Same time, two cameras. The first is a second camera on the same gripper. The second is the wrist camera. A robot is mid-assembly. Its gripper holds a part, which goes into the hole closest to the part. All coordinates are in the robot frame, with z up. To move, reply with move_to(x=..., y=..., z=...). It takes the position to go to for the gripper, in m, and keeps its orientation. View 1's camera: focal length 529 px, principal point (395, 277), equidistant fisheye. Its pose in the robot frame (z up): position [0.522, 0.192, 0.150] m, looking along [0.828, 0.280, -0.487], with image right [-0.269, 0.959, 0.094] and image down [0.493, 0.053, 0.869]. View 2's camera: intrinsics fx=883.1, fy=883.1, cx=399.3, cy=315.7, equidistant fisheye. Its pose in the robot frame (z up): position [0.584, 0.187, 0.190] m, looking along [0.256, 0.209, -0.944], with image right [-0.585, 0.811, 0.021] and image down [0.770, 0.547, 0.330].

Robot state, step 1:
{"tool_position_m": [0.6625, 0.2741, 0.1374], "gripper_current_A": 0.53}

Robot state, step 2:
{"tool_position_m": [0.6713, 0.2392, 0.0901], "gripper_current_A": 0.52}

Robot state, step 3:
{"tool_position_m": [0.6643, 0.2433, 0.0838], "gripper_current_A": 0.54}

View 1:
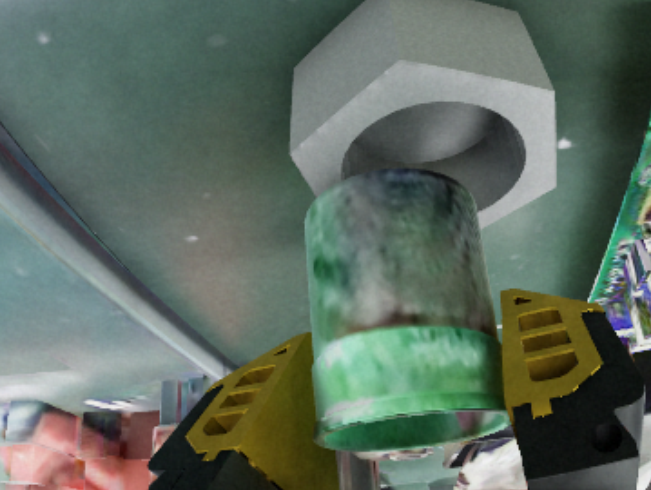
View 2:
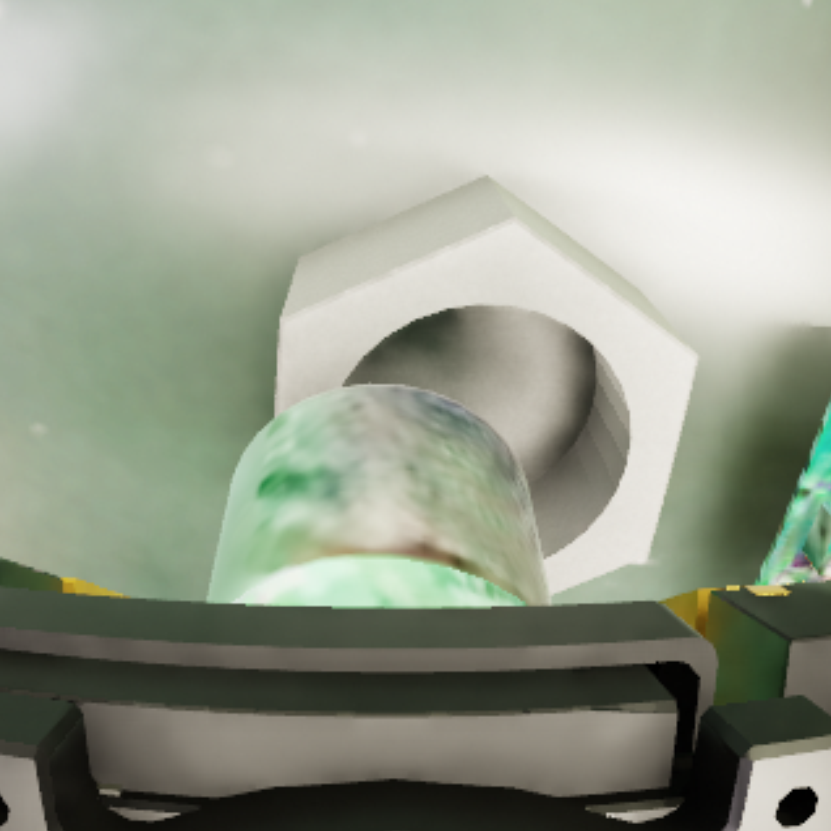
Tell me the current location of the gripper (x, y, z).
[0.6643, 0.2433, 0.0838]
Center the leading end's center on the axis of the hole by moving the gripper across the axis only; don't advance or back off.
move_to(x=0.6442, y=0.2527, z=0.0838)
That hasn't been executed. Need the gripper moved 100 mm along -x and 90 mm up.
move_to(x=0.5643, y=0.2433, z=0.1738)
